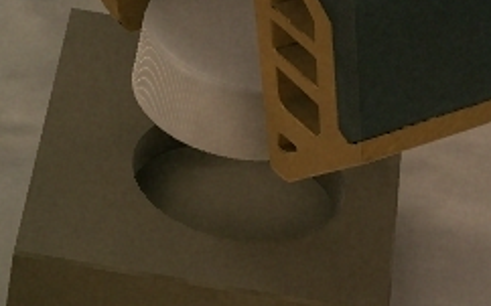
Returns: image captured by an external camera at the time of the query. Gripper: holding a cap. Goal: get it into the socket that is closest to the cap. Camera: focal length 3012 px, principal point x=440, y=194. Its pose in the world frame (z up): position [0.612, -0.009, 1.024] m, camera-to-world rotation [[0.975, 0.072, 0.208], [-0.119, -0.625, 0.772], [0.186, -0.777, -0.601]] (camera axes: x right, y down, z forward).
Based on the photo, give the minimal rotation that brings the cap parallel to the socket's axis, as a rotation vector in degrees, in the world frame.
[-1, -1, 0]
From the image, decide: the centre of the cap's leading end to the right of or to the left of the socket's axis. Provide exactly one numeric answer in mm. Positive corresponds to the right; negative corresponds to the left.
-2.4
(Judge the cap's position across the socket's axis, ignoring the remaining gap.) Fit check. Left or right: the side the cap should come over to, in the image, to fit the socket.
Right
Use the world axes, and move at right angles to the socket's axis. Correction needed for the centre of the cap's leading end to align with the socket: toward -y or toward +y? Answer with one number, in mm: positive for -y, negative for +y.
-3.6
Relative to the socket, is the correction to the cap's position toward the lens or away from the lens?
Away from the lens
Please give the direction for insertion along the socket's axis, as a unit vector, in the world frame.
[0.00, 0.00, -1.00]
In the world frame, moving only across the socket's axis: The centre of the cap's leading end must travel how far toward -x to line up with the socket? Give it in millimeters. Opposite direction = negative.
-3.1
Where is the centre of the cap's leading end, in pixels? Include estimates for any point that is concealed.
x=239, y=93
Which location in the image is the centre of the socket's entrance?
x=239, y=173
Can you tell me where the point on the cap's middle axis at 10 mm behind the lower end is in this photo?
x=249, y=45
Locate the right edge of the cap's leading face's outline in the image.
x=345, y=114
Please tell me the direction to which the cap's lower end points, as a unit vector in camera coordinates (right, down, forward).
[-0.20, 0.77, 0.61]
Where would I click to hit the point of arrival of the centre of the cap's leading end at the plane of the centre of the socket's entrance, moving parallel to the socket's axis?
x=222, y=184
